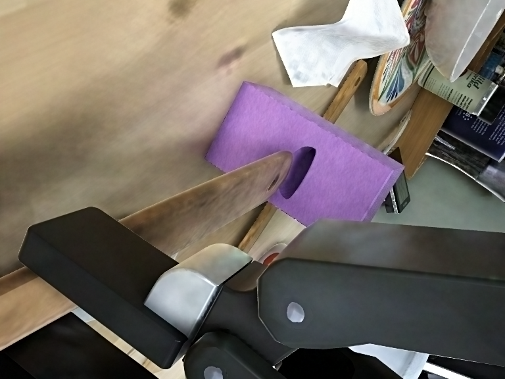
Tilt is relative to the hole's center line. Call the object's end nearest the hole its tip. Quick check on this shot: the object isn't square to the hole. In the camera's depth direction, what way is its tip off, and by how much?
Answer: Away from the camera, 2°
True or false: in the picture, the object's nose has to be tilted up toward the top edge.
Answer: False
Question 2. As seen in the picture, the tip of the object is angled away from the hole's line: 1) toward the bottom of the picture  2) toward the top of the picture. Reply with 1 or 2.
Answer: 2
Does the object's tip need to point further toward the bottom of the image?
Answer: Yes
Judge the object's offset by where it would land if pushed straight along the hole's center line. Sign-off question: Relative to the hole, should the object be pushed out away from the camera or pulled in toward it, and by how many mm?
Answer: In toward the camera, 8.1 mm
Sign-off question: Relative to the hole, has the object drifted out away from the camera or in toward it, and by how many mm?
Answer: Out away from the camera, 8.1 mm
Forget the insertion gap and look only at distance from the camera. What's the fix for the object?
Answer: Move it toward the camera.
